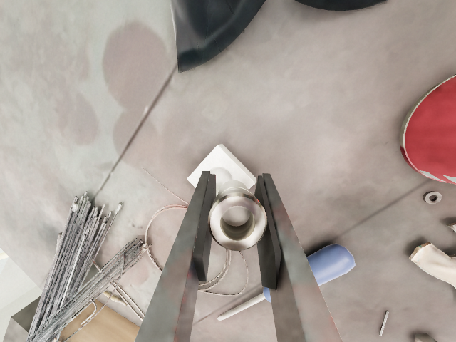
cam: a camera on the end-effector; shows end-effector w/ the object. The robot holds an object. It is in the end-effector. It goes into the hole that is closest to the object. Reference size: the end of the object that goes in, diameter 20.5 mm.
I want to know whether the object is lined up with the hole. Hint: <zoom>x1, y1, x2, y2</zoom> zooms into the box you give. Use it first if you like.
<zoom>150, 120, 280, 250</zoom>
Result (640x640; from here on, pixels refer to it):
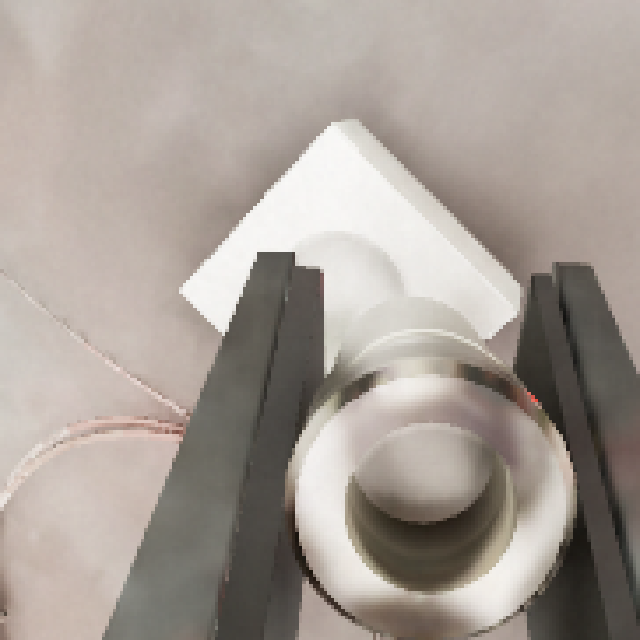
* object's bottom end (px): (411, 371)
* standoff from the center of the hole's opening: 23.2 mm
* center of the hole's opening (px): (338, 297)
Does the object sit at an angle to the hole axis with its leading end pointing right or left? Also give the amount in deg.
left, 12 deg
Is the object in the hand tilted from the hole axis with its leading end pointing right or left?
left
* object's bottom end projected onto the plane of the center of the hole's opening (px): (436, 318)
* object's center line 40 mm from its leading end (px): (431, 484)
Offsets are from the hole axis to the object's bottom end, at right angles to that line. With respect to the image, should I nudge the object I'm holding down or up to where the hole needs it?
up
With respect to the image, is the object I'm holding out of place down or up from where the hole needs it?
down
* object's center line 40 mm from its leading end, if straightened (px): (323, 555)
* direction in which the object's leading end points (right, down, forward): [0.00, -0.05, 1.00]
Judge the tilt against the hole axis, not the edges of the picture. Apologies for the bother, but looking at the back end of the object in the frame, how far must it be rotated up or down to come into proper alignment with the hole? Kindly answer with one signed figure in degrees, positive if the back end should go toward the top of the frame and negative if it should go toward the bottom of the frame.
-10°
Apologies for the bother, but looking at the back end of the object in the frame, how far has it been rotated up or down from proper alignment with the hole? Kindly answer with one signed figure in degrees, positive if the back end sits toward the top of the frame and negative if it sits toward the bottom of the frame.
+10°
